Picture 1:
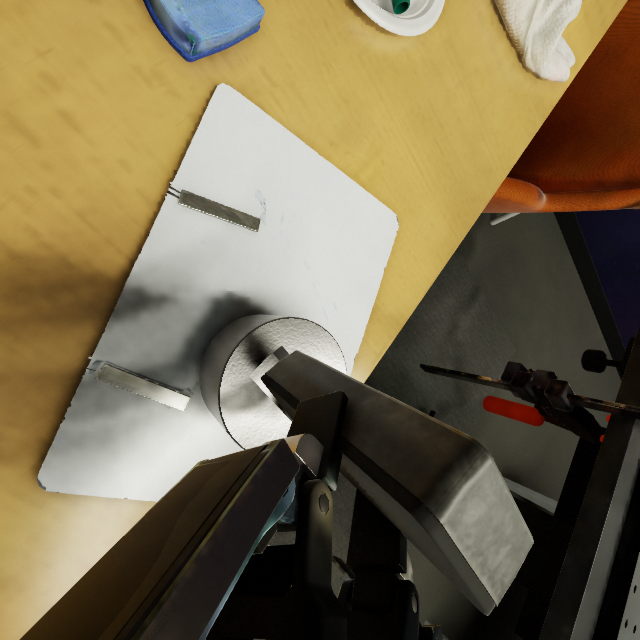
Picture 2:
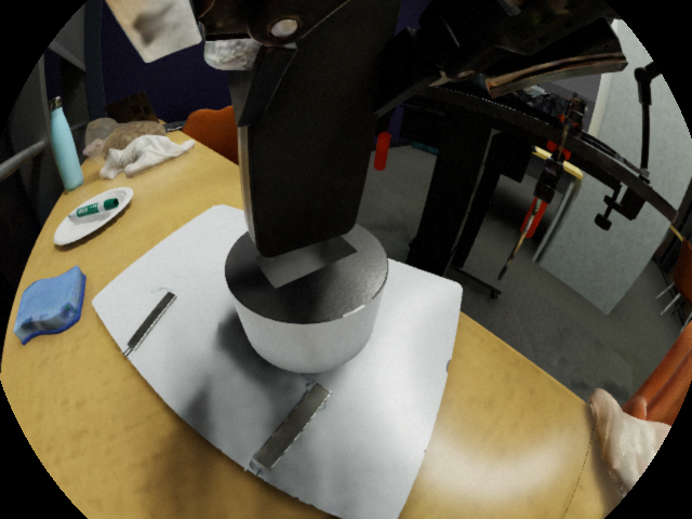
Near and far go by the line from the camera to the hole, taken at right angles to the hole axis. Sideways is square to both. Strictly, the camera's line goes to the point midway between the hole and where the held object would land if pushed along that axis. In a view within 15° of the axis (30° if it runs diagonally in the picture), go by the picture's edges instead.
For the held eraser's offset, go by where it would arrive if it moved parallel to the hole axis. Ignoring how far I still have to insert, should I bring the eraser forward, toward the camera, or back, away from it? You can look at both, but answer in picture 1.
I should bring it back.

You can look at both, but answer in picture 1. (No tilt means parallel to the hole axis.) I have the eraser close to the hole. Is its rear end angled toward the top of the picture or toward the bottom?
Bottom

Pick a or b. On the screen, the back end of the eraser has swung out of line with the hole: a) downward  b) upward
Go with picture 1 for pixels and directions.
a

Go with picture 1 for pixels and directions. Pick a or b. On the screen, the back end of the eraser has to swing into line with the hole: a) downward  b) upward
b

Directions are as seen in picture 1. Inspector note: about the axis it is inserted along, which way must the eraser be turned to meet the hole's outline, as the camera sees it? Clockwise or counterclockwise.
counterclockwise
